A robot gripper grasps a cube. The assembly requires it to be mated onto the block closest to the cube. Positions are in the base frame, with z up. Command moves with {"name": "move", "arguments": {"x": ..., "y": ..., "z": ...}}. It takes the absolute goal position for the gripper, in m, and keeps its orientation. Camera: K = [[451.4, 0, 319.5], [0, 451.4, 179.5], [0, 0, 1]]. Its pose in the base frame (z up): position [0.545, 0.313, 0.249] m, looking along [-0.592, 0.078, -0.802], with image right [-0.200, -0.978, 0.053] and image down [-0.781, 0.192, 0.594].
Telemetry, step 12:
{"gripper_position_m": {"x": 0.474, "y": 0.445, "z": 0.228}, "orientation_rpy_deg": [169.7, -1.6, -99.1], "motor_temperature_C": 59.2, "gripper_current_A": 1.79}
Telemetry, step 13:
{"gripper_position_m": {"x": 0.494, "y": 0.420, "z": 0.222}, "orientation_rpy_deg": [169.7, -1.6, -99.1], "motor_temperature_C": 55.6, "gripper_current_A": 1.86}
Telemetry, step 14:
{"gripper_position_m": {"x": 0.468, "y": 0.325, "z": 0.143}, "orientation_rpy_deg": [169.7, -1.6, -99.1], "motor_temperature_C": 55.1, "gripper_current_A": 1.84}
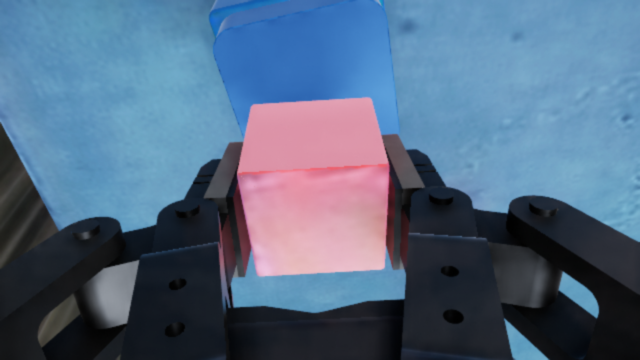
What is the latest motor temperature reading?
55.1 C
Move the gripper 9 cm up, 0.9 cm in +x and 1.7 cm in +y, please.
{"name": "move", "arguments": {"x": 0.477, "y": 0.342, "z": 0.233}}
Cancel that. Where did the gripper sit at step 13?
{"x": 0.494, "y": 0.420, "z": 0.222}
